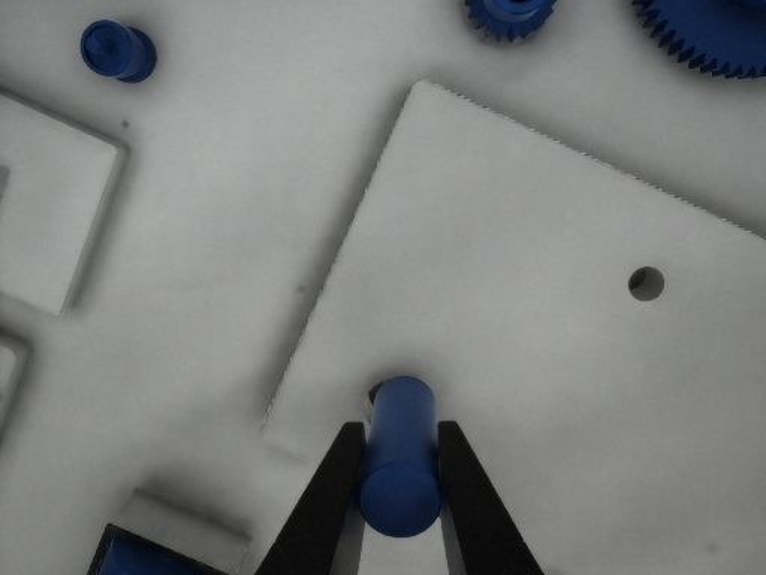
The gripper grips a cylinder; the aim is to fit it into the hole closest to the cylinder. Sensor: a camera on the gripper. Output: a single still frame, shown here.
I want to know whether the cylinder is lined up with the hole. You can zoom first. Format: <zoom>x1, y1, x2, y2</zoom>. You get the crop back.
<zoom>330, 320, 530, 520</zoom>
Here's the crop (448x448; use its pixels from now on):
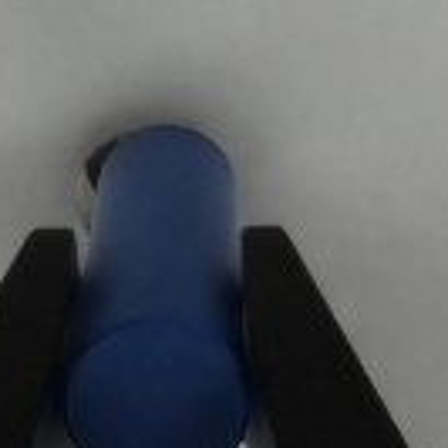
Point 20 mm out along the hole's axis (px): (140, 268)
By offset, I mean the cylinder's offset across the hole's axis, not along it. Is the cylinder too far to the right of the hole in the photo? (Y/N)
Y
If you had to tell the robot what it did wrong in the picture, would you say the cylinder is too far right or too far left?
I'd say it's too far right.
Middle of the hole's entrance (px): (145, 197)
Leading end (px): (167, 188)
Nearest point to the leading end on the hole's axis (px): (144, 216)
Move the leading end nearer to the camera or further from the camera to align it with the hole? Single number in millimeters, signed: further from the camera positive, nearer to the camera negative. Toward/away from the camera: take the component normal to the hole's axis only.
3.6
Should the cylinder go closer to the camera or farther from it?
Farther
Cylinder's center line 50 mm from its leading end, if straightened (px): (158, 409)
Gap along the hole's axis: 5.6 mm
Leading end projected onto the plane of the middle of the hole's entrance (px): (168, 171)
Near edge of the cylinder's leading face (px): (171, 122)
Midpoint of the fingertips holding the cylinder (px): (150, 261)
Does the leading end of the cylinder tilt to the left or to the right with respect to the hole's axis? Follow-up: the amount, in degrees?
Right, 0.2 degrees
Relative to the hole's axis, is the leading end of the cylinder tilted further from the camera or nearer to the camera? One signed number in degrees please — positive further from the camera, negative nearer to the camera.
0.6
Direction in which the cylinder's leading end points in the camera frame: [0.05, -0.19, 0.98]
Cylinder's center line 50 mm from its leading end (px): (157, 403)
